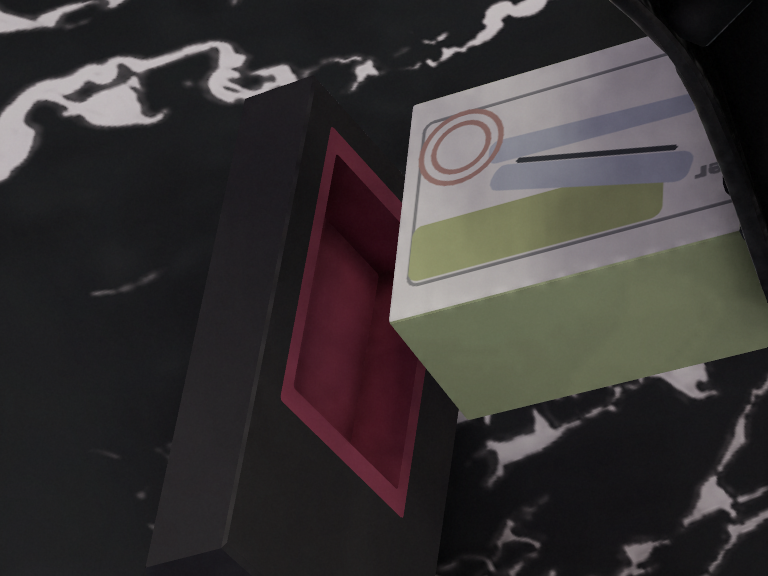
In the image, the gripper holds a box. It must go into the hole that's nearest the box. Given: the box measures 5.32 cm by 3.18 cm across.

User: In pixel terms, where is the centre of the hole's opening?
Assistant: (366, 319)

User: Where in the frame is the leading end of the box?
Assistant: (439, 261)

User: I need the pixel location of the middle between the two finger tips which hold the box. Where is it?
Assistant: (742, 190)

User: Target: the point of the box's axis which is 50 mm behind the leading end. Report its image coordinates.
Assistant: (684, 195)

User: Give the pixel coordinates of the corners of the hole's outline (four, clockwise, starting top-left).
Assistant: (336, 152), (433, 258), (397, 490), (293, 387)

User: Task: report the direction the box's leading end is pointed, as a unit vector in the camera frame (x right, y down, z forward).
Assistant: [-0.88, 0.24, 0.41]

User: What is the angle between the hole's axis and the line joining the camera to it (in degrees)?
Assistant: 59.8°

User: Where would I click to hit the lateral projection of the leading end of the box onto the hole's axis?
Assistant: (468, 289)

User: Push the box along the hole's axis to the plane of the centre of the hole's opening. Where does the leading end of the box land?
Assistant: (337, 292)

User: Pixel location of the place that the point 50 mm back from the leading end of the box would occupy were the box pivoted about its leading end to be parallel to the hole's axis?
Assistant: (673, 190)

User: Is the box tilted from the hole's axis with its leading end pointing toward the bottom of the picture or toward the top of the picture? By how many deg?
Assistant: up, 1.5°

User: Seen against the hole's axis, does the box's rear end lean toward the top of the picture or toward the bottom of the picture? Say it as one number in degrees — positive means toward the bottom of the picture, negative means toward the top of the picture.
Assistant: 1.5

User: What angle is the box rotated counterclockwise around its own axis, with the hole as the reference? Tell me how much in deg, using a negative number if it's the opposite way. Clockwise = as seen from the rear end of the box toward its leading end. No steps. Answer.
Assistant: 0.2

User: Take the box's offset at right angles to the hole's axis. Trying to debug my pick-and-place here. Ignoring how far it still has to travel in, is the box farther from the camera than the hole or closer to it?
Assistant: Closer

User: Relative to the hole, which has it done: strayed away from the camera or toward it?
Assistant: toward

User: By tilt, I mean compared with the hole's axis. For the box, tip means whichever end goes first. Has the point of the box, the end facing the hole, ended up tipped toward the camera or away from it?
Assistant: Toward the camera
